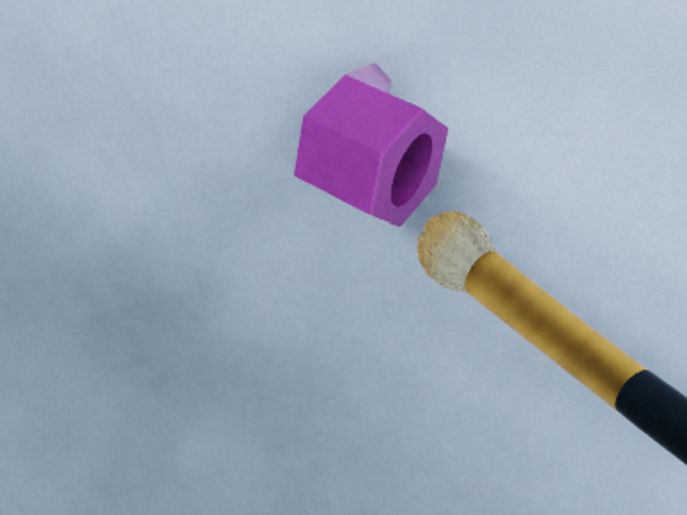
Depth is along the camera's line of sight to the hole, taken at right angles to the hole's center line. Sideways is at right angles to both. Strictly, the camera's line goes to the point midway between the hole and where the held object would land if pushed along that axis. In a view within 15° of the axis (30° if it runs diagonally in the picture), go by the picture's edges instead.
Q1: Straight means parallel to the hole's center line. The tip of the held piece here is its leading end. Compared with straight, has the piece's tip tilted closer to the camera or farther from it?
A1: Farther from the camera.

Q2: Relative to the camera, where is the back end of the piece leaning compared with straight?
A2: Toward the camera

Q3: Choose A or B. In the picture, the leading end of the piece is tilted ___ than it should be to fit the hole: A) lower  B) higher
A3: B

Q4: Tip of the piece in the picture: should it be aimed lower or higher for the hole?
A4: lower

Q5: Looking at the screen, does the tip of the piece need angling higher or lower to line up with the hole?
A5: Lower

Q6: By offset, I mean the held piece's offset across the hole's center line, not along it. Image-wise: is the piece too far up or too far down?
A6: Too far down

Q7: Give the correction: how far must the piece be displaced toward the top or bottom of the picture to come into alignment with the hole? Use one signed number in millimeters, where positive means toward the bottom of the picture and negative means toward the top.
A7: -8.0 mm
